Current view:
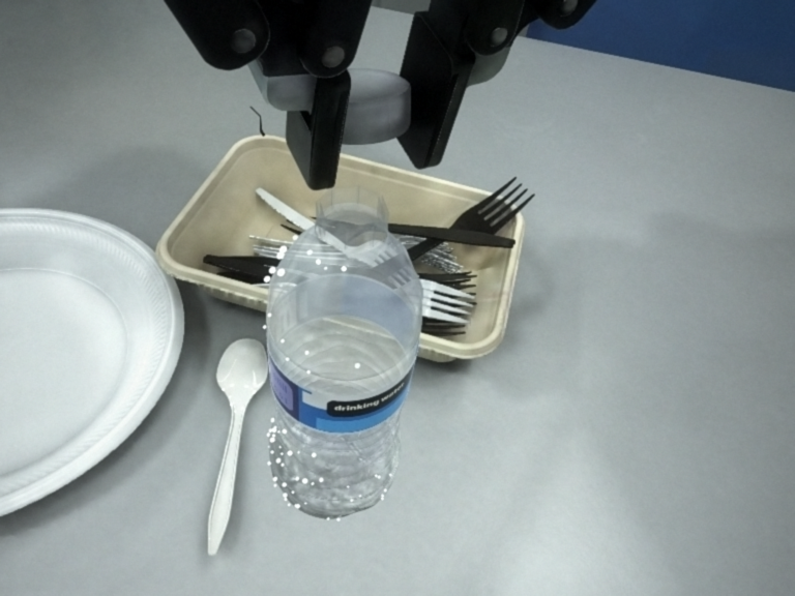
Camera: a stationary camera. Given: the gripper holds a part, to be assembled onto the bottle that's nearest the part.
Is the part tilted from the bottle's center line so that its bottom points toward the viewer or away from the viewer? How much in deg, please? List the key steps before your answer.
If it were straight, the part would be seen about 56° from end-on
It's seen about 69° from end-on
Its rear end leans 69 - 56 = 13° away from the viewer, so its bottom points toward the viewer
Answer: 13° toward
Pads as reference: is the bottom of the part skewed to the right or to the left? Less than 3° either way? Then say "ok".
ok
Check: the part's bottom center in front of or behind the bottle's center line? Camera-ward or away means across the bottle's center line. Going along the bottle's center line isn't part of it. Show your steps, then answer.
Bottom at [358, 125], bottle at [353, 207]
Gap along the axis ≈ 32.8 mm
Pushed straight on, it lands at [352, 212]
Its miss has a component of 5.3 px toward the viewer
Scale that way ≈ 2.04 px/mm
Offset = 5.3 / 2.04 = 2.6 mm
Answer: In front
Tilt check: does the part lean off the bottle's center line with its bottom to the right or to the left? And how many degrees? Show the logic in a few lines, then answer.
Bottom at [358, 125]
10 mm back along its center line: [356, 90]
If it were straight, that would be at [360, 94]
The difference has a component of 4.0 px to the left
At about 3.68 px/mm, that's 4.0 / 3.68 = 1.1 mm
Its rear end leans asin(1.1 / 10) = 6° that way, so its bottom points to the right
Answer: 6° right
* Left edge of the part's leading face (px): [306, 126]
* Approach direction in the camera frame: [-0.11, 0.65, 0.76]
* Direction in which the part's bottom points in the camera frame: [0.00, 0.80, 0.60]
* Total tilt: 14°
